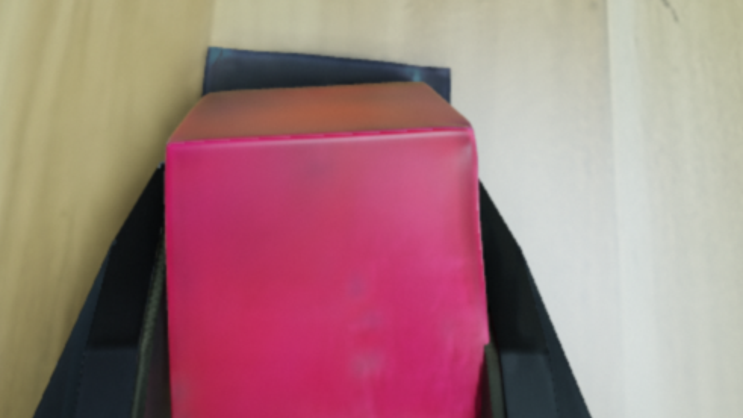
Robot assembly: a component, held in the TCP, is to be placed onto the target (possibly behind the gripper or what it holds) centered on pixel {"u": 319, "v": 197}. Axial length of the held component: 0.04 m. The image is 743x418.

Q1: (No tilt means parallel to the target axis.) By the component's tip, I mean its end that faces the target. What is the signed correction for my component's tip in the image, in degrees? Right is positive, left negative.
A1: 2.4°
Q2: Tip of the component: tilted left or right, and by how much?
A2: Left by 2.4°
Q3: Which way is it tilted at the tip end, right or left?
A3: left
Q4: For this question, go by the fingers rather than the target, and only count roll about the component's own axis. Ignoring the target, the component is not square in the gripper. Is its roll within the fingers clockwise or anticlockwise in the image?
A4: Anticlockwise
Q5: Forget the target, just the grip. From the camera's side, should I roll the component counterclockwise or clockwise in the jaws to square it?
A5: clockwise
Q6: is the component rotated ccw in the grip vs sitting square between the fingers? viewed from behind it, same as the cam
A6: yes
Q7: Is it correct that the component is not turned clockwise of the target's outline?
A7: Yes
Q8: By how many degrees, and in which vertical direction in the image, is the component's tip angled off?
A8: 14.1° up
